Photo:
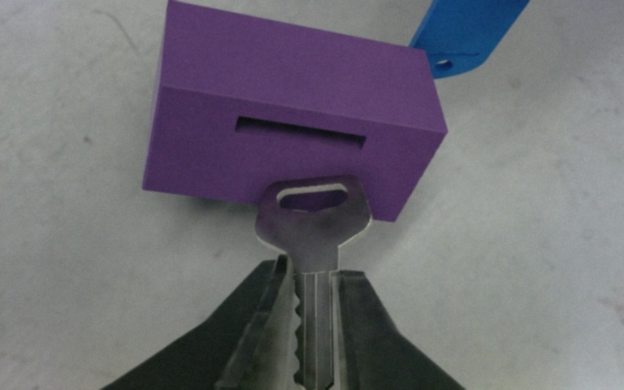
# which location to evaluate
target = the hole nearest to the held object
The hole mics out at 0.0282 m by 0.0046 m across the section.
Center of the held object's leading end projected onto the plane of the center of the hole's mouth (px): (312, 176)
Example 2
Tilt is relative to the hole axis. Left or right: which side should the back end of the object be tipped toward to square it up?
Right
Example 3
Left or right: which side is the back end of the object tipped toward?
Left
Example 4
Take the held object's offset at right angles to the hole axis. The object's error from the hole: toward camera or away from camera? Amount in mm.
Away from camera, 14 mm.
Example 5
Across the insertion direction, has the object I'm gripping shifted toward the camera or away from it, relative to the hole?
It has shifted away from the camera.
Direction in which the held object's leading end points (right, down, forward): [0.00, -0.78, 0.62]
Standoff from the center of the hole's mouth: 1 mm
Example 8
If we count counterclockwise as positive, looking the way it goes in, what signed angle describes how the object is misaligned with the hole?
25°
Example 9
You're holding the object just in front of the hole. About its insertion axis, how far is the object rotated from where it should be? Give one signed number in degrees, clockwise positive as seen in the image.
-25°
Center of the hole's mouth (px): (301, 134)
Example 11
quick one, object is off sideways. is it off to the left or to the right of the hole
to the right
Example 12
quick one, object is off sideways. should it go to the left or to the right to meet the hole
to the left
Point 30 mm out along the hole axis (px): (311, 247)
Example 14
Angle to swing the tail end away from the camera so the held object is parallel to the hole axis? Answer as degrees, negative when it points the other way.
-2
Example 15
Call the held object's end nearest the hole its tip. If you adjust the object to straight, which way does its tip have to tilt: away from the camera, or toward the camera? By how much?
Away from the camera, 2 degrees
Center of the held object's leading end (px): (313, 179)
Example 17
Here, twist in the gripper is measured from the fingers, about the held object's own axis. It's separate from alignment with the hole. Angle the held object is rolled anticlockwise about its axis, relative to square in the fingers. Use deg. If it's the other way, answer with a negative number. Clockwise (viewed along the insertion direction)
7
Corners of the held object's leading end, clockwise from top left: (267, 181), (357, 172), (358, 178), (269, 186)
